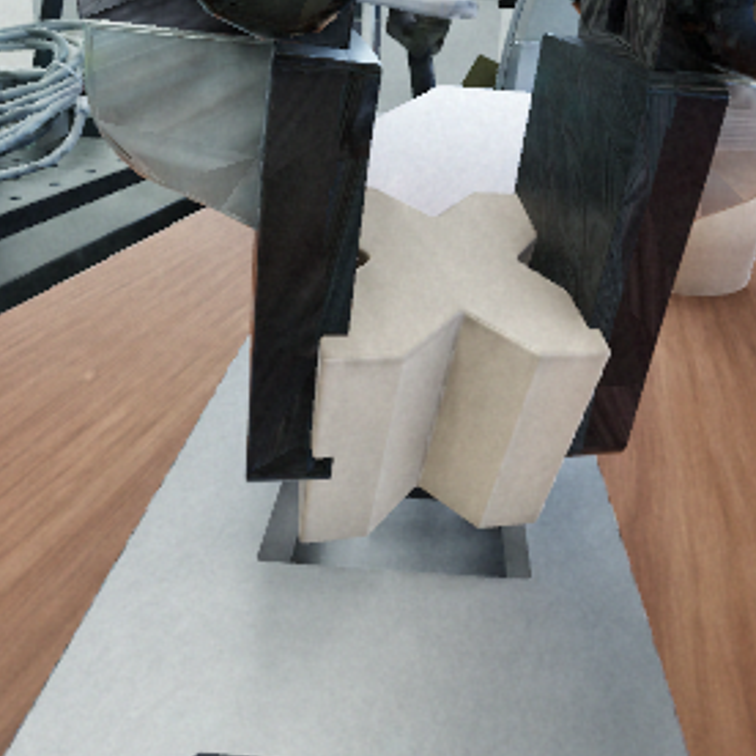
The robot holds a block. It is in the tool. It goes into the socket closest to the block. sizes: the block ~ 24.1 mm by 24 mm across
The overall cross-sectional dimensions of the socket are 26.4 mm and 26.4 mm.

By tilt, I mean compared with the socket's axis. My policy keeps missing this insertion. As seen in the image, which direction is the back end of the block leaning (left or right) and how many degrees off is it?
Right, 7 degrees
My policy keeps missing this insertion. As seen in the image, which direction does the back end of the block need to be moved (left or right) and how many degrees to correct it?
Left, 7 degrees
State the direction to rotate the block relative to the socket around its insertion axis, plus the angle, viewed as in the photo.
clockwise, 14°
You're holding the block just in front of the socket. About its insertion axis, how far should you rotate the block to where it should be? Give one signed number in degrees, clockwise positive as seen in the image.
+14°
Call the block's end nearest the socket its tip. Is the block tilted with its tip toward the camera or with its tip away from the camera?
It's tilted 15° with its tip away from the camera.
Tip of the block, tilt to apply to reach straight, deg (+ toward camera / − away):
15°
